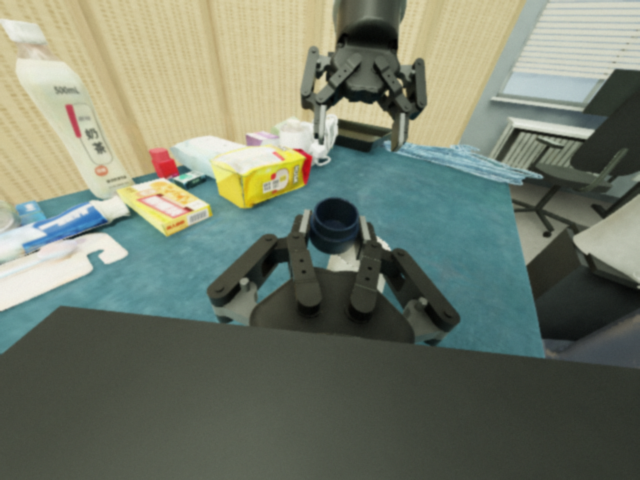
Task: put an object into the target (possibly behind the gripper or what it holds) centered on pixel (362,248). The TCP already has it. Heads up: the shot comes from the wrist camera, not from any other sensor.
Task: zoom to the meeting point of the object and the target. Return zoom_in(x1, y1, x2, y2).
zoom_in(270, 130, 470, 330)
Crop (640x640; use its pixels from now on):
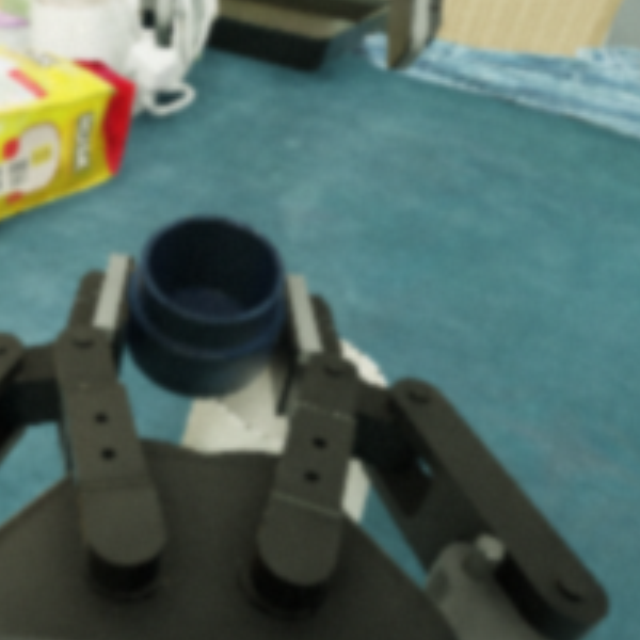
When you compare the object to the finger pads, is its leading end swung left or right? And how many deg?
0 degrees
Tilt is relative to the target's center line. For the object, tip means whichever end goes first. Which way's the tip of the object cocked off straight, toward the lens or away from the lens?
Away
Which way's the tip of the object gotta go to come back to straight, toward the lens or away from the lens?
Toward
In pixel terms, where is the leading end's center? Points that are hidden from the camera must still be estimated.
[198, 340]
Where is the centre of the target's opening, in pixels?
[297, 380]
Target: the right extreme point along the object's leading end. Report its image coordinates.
[269, 358]
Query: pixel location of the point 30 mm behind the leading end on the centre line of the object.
[212, 268]
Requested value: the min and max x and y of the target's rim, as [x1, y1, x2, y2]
[209, 326, 386, 446]
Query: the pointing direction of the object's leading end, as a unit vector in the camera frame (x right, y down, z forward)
[-0.07, 0.58, 0.81]
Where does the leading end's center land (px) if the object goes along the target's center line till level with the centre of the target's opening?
[194, 363]
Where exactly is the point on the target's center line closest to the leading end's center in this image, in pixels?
[304, 357]
